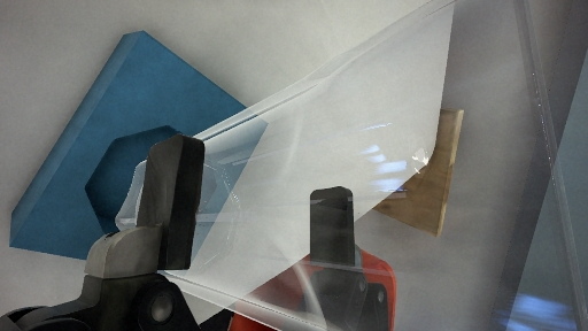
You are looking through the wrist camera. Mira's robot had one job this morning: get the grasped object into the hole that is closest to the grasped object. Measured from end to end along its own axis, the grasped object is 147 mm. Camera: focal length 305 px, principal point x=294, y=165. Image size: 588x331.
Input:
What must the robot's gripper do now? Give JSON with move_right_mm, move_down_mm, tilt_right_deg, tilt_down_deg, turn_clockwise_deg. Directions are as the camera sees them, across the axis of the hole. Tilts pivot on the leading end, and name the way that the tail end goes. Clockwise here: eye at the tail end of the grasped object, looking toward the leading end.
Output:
{"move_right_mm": 0.0, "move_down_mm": 0.4, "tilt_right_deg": -13, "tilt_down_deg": 20, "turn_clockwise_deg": 0}

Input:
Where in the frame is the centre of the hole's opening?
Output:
x=159, y=187

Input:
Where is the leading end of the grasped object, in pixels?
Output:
x=187, y=213

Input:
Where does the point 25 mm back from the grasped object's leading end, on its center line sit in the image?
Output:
x=216, y=211

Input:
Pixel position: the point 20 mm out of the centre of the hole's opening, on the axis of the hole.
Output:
x=170, y=197

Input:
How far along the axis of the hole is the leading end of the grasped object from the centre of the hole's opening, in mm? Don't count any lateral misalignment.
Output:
45.2 mm

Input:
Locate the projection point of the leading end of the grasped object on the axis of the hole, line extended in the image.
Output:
x=187, y=214
